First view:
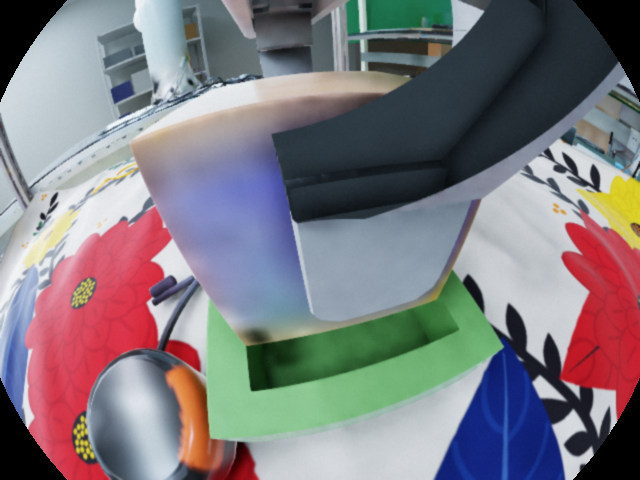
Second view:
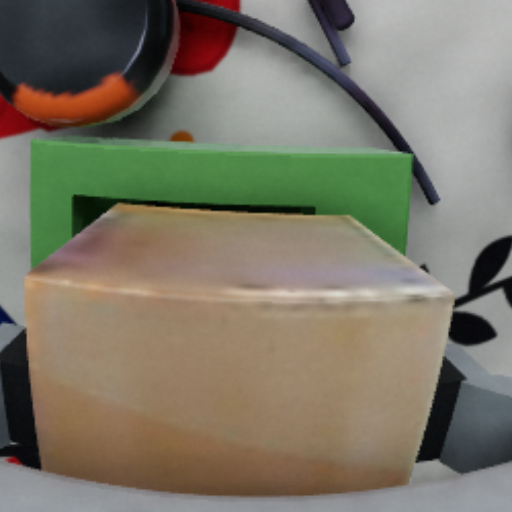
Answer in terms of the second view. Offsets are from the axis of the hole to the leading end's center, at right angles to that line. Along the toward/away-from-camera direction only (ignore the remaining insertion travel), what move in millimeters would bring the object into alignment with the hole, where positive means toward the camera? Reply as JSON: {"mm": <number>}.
{"mm": -1.1}
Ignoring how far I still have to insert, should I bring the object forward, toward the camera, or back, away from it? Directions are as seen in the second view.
I should bring it back.
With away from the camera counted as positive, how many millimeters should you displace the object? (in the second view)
1.1 mm
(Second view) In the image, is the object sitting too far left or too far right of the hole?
Right
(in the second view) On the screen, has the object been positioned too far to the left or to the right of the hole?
It has been positioned too far to the right.
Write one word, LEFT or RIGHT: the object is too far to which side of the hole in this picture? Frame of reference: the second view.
RIGHT
